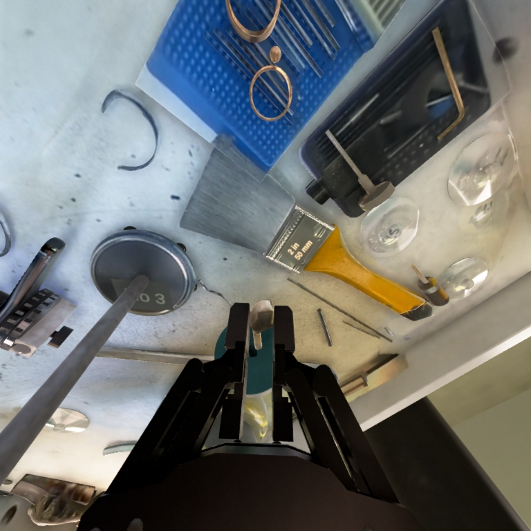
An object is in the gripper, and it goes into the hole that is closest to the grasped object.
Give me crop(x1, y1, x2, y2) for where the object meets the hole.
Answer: crop(210, 300, 310, 400)
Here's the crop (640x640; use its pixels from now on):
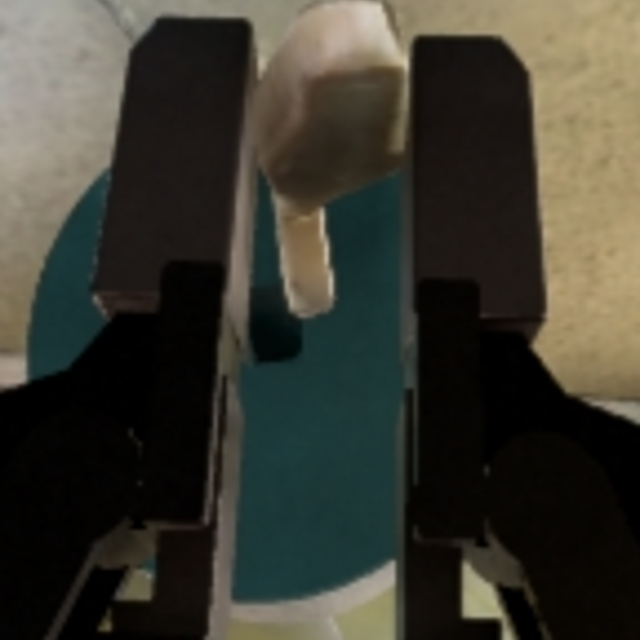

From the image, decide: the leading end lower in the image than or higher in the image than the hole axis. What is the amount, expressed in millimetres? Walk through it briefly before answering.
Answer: Leading end at (309, 289), hole at (267, 323)
Gap along the axis ≈ 3.8 mm
Pushed straight in, it lands at (310, 298)
Its miss has a component of 24.8 px toward the top of the picture
Scale that way ≈ 9.74 px/mm
Offset = 24.8 / 9.74 = 2.5 mm
=> 2.5 mm higher

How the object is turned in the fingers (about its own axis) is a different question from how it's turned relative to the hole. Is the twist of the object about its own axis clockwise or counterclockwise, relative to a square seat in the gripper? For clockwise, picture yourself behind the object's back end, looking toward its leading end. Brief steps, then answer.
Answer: Across its leading end, its midline runs from (288, 294) to (329, 284)
Square in the fingers, that would run from (287, 289) to (330, 290)
So it's rolled about 15° counterclockwise
=> Counterclockwise

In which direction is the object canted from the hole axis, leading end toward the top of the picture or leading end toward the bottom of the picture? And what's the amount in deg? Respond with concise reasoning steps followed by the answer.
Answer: Leading end at (309, 289)
50 mm back along its center line: (289, 129)
If it were straight, that would be at (288, 120)
The difference has a component of 8.8 px toward the bottom of the picture
At about 12.92 px/mm, that's 8.8 / 12.92 = 0.7 mm
Its back end leans asin(0.7 / 50) = 1° that way, so its leading end points toward the top of the picture
=> 1° up

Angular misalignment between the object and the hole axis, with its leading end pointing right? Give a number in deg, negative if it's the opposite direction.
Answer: 0
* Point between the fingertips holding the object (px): (334, 34)
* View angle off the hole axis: 13°
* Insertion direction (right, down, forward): [0.00, 0.57, 0.82]
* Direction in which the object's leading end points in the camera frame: [0.00, 0.56, 0.83]
